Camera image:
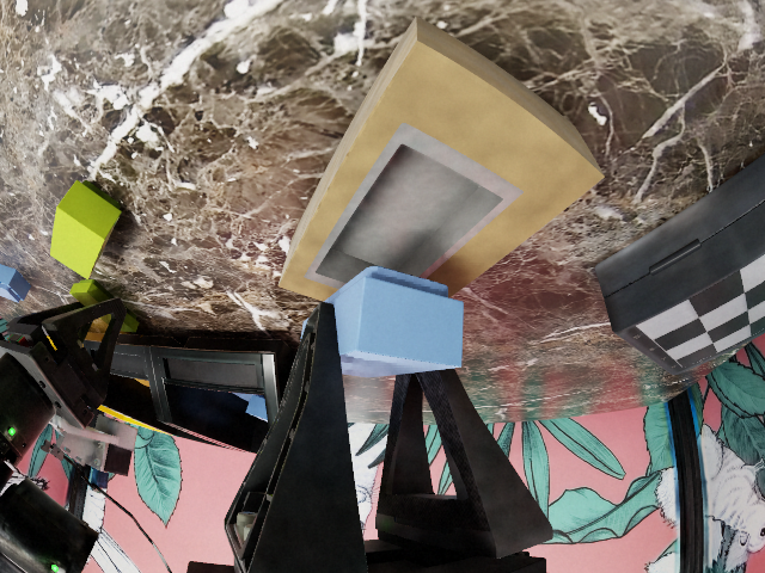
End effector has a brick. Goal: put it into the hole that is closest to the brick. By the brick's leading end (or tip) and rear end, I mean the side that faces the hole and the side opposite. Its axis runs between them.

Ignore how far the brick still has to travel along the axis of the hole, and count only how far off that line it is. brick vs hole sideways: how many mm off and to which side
7 mm, left

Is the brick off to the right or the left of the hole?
It's off to the left.

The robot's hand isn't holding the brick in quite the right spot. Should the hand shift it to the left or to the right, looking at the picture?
It should shift it to the right.

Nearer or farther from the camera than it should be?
farther

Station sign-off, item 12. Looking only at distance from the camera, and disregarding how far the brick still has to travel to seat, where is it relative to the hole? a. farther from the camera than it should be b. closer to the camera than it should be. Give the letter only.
a

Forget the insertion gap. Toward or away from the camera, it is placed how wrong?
Too far away from the camera

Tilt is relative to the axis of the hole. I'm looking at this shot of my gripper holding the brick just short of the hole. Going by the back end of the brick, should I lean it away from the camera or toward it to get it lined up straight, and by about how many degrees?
Toward the camera, 14°
